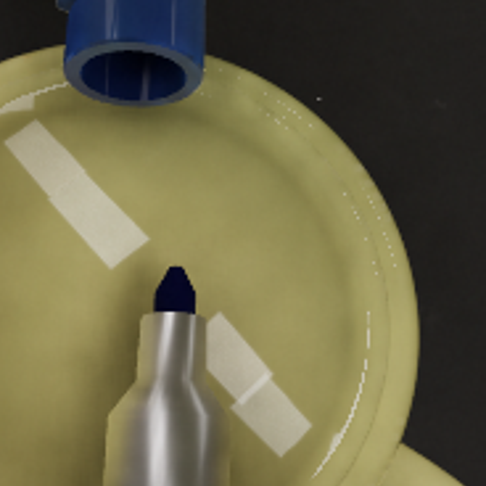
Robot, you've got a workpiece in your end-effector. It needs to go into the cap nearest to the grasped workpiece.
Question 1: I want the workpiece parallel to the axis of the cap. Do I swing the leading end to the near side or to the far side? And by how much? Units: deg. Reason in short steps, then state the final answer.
If it were straight, the workpiece would be seen about 77° from end-on
It's seen about 72° from end-on
Its tail end leans 77 - 72 = 5° to the near side, so its leading end points to the far side
Answer: near side, 5°

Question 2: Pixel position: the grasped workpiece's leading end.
[176, 265]

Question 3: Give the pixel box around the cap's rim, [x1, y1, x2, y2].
[80, 50, 186, 100]

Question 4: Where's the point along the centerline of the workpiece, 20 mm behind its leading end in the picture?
[168, 444]

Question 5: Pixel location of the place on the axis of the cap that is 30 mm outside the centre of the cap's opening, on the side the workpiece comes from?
[119, 320]

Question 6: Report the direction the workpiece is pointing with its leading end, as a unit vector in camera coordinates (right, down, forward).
[0.06, -0.89, 0.45]

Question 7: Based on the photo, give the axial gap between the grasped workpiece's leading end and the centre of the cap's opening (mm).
23.4 mm

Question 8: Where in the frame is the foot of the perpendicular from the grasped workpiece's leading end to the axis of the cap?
[122, 262]

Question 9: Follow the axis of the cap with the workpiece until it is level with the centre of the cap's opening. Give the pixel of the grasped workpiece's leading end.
[182, 79]
